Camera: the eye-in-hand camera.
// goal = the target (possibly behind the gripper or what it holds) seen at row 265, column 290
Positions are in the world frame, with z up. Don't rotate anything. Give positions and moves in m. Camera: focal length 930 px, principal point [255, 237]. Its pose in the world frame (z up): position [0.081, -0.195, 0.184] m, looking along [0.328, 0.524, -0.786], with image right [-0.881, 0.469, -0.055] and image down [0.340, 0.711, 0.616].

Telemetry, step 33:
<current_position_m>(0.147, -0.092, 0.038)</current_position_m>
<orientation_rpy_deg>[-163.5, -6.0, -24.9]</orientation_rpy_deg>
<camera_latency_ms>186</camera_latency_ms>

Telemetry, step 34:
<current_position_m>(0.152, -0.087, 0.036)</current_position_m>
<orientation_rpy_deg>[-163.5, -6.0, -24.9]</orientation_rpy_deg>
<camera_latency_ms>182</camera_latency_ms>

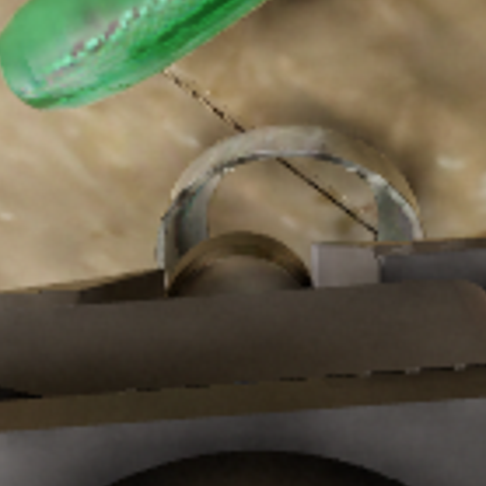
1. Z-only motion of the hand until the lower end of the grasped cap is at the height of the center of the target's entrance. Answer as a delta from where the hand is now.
(0.000, 0.000, -0.018)
